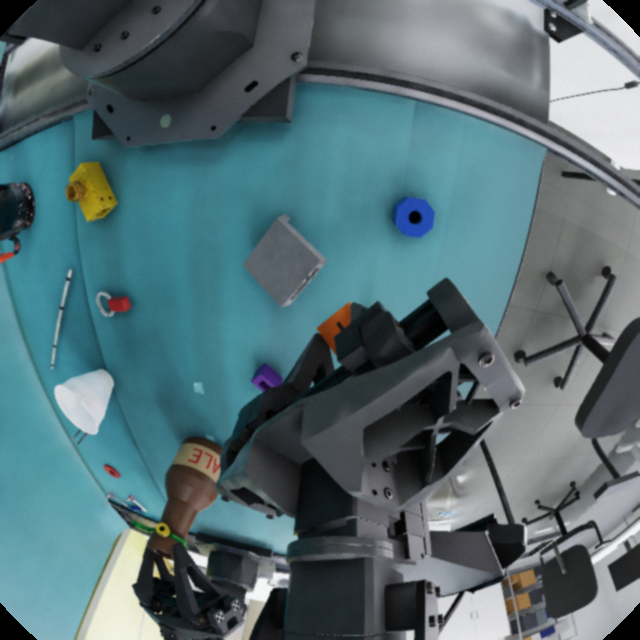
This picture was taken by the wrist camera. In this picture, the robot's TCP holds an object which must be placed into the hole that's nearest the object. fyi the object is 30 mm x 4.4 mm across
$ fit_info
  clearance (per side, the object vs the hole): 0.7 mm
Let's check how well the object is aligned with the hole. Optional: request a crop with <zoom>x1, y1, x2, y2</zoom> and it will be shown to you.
<zoom>250, 240, 370, 360</zoom>
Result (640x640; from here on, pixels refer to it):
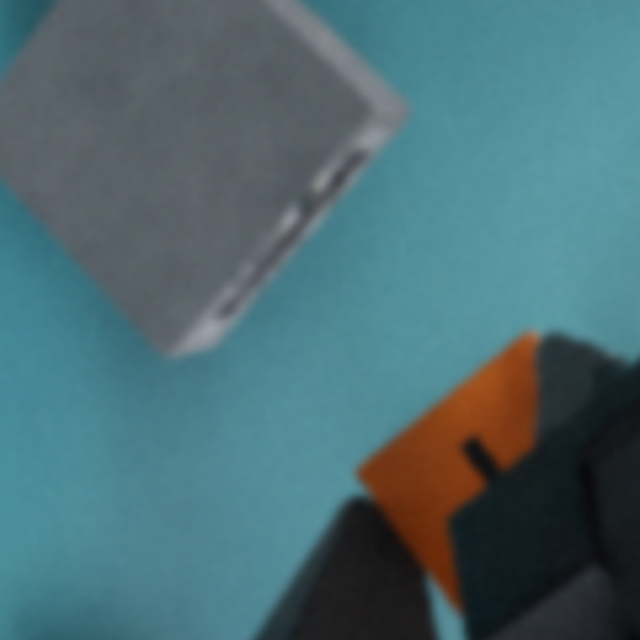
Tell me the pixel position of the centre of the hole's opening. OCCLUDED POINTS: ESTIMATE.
(290, 236)
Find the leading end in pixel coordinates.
(442, 401)
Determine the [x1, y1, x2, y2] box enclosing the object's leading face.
[351, 330, 534, 471]
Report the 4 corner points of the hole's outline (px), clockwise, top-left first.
(354, 150), (372, 149), (231, 316), (211, 320)
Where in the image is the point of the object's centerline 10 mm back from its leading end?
(488, 462)
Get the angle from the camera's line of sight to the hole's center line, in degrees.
74°
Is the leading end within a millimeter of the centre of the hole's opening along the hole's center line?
No
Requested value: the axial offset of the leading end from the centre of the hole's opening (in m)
0.0303 m
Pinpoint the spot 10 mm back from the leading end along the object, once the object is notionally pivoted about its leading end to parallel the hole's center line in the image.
(495, 456)
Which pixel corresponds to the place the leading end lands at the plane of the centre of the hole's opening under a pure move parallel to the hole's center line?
(287, 239)
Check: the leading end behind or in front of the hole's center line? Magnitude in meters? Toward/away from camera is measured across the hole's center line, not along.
Can't tell exactly from this view: somewhere between 0.0050 m in front and 0.0060 m behind. I'd look again from closer, or from another side.
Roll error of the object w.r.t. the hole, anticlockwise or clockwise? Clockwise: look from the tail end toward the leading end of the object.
Clockwise
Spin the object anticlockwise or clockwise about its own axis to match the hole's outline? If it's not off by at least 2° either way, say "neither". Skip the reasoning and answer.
Anticlockwise
